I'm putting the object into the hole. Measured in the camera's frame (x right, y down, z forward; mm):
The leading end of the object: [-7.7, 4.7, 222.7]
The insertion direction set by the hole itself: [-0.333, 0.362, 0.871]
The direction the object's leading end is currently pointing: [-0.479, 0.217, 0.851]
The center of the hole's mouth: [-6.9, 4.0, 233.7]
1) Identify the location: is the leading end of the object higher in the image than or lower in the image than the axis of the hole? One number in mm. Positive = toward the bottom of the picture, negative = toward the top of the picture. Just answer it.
4.8
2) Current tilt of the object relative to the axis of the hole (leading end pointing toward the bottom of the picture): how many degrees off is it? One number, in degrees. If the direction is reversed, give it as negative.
-7
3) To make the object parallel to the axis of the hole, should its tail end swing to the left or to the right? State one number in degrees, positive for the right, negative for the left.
-9
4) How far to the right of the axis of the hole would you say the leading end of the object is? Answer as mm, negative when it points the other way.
-4.1
